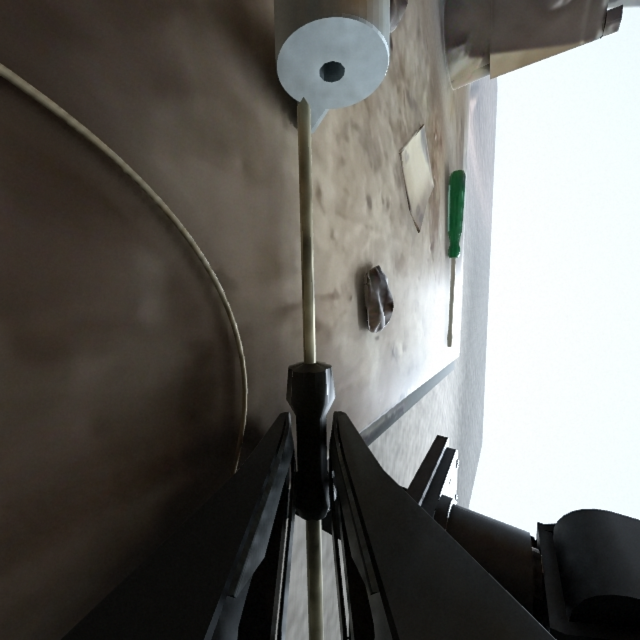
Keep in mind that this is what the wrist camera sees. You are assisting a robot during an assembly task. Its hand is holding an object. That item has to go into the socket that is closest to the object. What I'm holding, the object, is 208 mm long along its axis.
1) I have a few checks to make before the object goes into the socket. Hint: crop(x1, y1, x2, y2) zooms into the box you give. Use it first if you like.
crop(180, 20, 360, 200)
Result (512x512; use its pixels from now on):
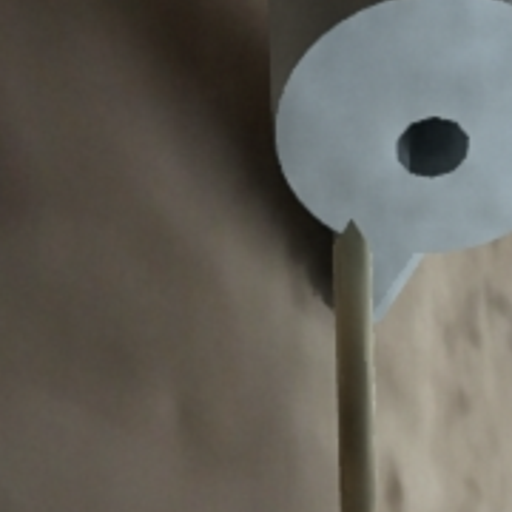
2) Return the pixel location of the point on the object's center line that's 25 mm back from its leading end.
(357, 475)
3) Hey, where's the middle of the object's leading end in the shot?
(351, 218)
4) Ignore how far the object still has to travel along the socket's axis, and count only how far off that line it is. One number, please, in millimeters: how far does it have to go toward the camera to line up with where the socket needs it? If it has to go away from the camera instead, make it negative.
+2 mm
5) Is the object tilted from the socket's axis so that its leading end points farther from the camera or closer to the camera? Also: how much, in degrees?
Closer, 1 degree
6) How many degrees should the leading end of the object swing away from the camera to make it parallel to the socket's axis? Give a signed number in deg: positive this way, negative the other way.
1
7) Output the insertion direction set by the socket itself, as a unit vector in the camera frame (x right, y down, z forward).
[-0.02, -1.00, -0.09]
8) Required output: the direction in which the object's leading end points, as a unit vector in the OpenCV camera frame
[-0.02, -0.99, -0.11]
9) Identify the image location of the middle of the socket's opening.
(432, 148)
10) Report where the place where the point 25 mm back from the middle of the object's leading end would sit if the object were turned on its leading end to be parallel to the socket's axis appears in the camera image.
(357, 473)
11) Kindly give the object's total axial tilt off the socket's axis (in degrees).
1 degree
